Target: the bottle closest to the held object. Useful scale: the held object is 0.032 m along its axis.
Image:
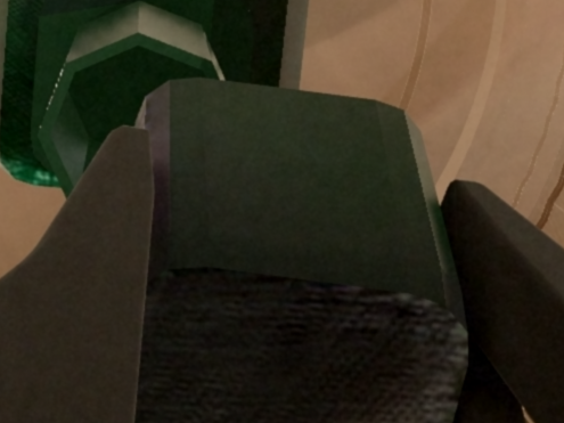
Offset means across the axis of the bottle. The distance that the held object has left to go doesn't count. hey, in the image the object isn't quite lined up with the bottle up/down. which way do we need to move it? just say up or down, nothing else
up

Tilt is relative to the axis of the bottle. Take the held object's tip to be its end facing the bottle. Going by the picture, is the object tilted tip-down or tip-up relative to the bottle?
tip-up

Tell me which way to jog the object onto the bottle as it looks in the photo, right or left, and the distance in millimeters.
Left, 13.6 millimeters

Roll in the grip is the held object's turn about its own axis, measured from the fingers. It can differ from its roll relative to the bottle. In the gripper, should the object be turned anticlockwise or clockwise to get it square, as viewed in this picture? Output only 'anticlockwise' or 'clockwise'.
clockwise

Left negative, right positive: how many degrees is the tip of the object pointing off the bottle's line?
2.6°

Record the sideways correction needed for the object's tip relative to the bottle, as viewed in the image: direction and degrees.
Left, 2.6°

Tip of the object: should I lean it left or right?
Left.
